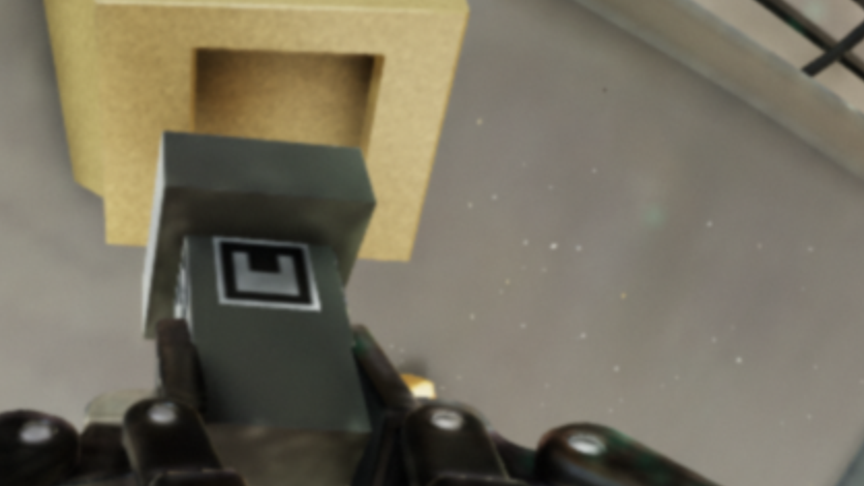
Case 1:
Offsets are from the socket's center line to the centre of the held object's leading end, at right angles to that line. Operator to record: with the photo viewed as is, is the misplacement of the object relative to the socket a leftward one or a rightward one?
Leftward
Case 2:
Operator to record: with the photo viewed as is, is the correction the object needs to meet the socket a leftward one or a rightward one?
Rightward
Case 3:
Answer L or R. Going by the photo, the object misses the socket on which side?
L
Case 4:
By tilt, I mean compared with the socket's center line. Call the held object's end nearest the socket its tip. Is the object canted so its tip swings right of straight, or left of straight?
Left
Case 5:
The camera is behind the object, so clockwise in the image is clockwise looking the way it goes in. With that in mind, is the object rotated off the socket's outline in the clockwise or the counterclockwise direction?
It's rotated off in the clockwise direction.
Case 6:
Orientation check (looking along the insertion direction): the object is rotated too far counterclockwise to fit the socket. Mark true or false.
False
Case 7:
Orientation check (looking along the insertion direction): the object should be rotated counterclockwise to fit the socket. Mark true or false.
True
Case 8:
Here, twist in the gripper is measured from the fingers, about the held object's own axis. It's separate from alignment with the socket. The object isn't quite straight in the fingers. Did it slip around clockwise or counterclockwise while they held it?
It slipped around clockwise, 3 degrees.
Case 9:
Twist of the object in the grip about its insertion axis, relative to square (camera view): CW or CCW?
CW
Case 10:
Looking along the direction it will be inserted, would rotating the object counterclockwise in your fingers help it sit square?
Yes
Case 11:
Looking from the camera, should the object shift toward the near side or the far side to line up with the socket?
Near side
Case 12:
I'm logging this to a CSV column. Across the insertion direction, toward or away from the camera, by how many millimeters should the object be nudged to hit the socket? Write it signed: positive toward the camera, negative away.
0.9
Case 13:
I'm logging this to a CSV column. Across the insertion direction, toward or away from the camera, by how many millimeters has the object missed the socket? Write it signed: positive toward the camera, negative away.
-0.9
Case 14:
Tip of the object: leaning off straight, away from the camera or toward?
Toward
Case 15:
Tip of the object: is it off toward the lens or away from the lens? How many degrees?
Toward the lens, 6°
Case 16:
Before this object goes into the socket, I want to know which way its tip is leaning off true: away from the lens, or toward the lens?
Toward the lens
